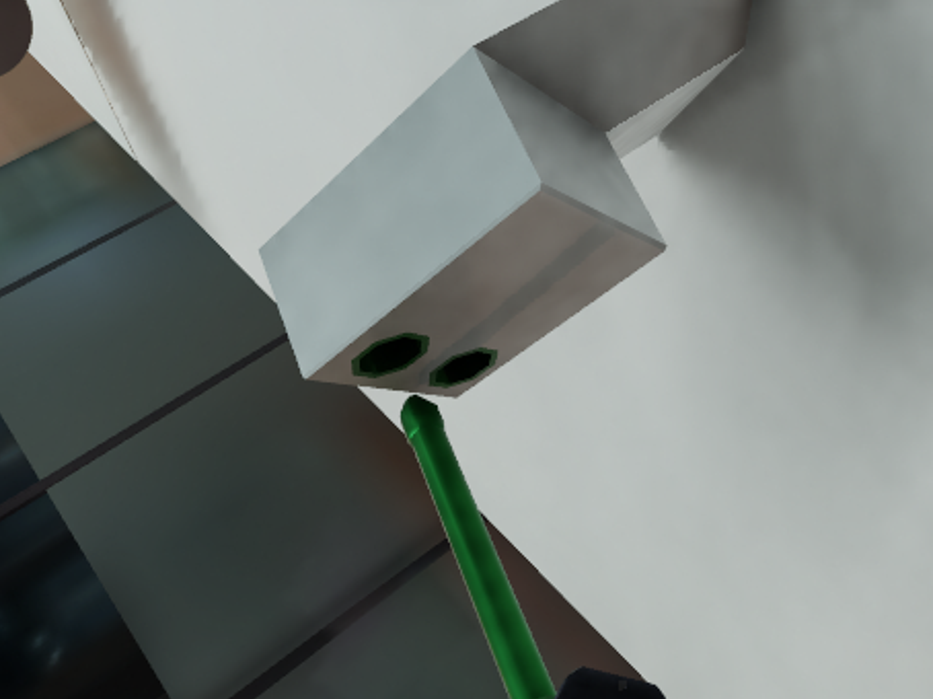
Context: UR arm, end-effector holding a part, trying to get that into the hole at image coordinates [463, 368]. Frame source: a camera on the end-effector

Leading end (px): (412, 399)
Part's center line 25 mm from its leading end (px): (461, 518)
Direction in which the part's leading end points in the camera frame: [-0.32, -0.66, 0.68]
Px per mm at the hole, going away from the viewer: 2.4
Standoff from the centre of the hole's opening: 1.9 mm
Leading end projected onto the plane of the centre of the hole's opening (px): (408, 389)
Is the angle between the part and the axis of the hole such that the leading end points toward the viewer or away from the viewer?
Away
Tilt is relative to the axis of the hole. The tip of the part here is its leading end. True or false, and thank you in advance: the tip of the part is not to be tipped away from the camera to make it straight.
True
